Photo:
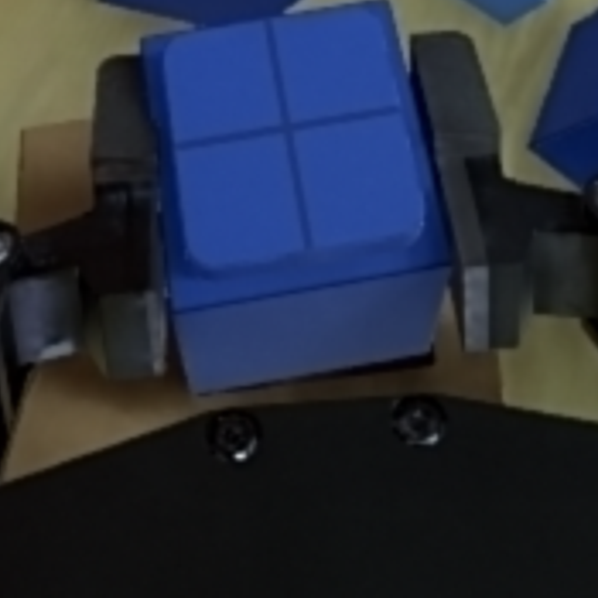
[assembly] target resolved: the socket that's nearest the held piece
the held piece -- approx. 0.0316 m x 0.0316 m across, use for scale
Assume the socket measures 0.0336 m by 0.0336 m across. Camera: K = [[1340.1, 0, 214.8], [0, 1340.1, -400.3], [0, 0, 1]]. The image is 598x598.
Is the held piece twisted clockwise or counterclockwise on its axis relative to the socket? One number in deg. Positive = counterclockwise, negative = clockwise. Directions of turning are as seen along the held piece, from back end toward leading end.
5

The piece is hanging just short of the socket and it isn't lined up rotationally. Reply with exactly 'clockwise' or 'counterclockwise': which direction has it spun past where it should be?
counterclockwise

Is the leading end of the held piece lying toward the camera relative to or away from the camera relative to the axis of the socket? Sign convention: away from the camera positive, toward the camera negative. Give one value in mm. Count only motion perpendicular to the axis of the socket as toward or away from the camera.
-4.2

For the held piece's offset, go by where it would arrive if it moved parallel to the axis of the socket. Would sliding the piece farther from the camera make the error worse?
No

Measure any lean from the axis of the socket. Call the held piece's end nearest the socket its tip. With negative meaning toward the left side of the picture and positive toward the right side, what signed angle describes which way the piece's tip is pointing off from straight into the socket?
-6°

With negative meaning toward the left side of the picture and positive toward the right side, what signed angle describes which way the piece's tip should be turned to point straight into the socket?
+6°

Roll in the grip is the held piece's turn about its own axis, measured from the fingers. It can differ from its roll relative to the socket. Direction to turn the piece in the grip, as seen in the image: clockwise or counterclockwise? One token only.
clockwise

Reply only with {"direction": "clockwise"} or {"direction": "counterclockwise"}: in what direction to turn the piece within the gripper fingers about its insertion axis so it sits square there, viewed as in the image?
{"direction": "clockwise"}

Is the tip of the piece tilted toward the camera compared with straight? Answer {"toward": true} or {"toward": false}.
{"toward": false}

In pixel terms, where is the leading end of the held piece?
x=289, y=244

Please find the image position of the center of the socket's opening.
x=302, y=256

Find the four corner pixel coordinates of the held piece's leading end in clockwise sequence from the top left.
x=161, y=148, x=376, y=112, x=431, y=352, x=191, y=395

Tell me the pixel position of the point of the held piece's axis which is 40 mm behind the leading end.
x=287, y=138

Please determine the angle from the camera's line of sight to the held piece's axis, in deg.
16 deg

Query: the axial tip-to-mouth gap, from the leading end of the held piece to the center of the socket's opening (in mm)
14.2 mm

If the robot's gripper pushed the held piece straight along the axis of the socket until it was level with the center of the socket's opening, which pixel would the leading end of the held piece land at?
x=304, y=286

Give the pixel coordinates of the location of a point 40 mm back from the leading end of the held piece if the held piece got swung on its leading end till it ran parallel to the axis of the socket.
x=238, y=100
